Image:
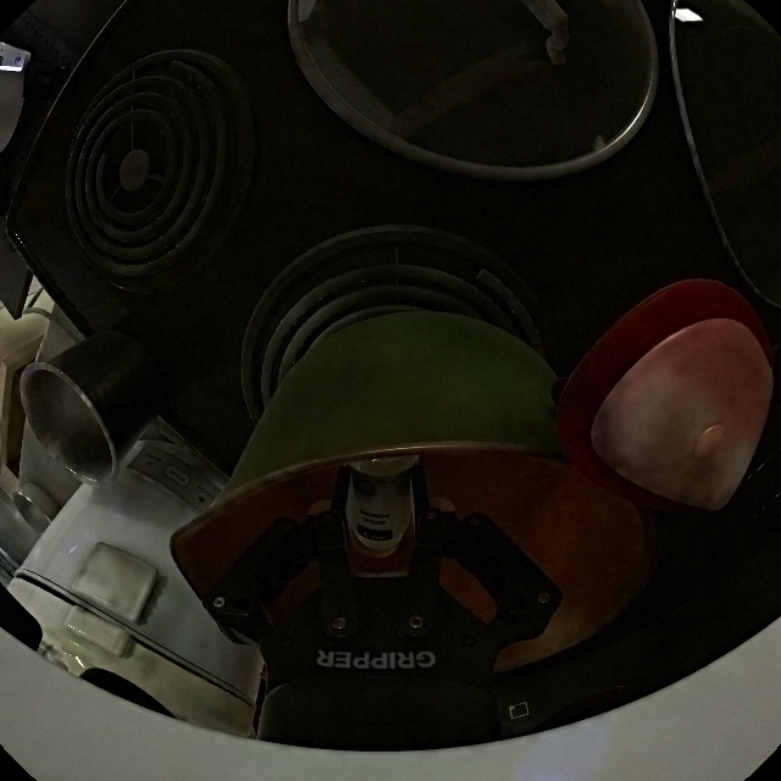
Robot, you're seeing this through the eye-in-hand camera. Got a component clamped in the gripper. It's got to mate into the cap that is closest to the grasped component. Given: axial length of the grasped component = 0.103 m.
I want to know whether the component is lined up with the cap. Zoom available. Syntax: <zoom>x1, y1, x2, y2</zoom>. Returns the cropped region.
<zoom>300, 410, 480, 590</zoom>
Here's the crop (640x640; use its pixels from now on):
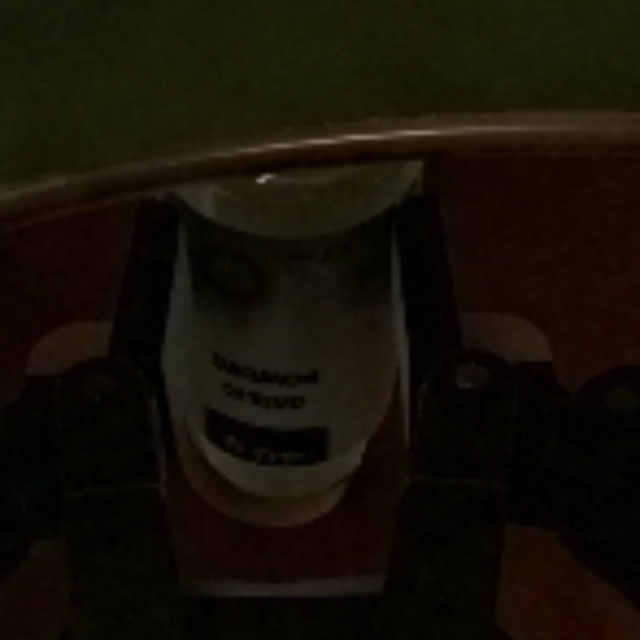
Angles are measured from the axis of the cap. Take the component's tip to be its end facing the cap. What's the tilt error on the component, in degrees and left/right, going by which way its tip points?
8.0° right
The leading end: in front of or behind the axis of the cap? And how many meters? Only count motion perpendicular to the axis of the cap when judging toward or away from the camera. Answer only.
0.0051 m in front
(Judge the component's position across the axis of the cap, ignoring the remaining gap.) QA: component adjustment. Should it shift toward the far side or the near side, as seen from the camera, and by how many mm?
Far side, 5.1 mm
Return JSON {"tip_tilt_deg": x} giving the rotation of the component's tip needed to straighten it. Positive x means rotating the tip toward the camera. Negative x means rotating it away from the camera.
{"tip_tilt_deg": 11.2}
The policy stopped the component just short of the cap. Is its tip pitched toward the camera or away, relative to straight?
Its tip is pitched away from the camera.
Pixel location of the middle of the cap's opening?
[275, 422]
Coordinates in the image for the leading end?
[284, 423]
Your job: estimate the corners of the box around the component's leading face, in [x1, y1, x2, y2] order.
[199, 354, 369, 498]
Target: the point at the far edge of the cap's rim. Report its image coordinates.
[295, 360]
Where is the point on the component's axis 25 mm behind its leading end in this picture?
[285, 361]
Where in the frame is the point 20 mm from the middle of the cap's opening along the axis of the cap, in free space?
[293, 364]
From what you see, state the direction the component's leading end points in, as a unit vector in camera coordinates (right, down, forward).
[-0.03, 0.78, 0.62]
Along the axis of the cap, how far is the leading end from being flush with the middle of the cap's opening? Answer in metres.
0.0066 m
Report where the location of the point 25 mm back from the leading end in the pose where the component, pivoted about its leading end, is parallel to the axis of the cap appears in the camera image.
[308, 347]
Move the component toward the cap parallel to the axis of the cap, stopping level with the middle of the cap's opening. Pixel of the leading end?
[278, 442]
